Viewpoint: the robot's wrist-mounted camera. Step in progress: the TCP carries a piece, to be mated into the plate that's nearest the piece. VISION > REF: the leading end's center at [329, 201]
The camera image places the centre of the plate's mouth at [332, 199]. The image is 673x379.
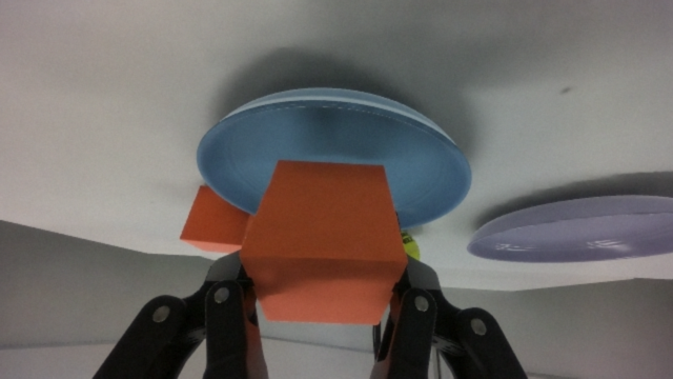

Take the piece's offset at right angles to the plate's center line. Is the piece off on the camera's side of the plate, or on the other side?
the camera's side
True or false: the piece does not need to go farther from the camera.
False
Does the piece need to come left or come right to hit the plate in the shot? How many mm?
Right, 1.7 mm
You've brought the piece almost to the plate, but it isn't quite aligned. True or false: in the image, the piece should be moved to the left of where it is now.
False
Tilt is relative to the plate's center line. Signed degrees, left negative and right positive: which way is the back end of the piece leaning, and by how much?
+2°
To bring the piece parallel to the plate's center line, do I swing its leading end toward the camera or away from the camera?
toward
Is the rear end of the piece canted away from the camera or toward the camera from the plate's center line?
toward
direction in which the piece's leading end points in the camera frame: [0.02, -0.65, 0.76]
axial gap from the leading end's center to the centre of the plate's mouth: 17.2 mm
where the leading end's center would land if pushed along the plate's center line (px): [332, 178]
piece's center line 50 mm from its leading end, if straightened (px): [321, 285]
